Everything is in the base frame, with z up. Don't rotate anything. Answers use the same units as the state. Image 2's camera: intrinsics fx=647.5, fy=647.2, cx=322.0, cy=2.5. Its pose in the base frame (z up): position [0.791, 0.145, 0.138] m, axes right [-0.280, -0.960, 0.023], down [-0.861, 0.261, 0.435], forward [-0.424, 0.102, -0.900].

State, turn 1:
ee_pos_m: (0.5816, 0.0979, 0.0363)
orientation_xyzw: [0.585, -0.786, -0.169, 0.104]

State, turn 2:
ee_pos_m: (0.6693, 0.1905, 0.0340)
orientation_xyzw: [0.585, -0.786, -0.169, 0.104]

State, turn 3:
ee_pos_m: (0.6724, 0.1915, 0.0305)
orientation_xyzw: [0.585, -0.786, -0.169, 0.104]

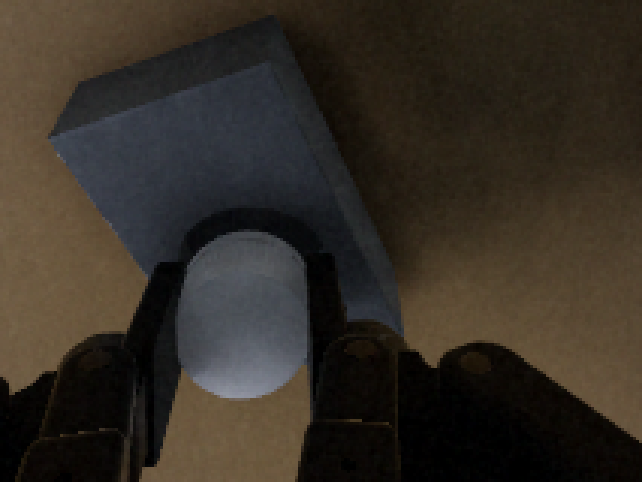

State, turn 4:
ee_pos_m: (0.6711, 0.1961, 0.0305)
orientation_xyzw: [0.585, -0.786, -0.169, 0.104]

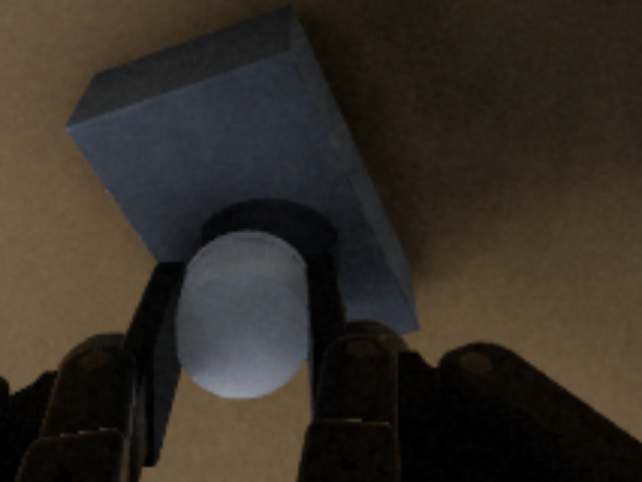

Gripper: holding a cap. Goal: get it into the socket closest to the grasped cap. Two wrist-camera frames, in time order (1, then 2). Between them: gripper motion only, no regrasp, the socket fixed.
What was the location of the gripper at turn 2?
(0.6693, 0.1905, 0.0340)
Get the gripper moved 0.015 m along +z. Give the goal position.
(0.6711, 0.1961, 0.0455)
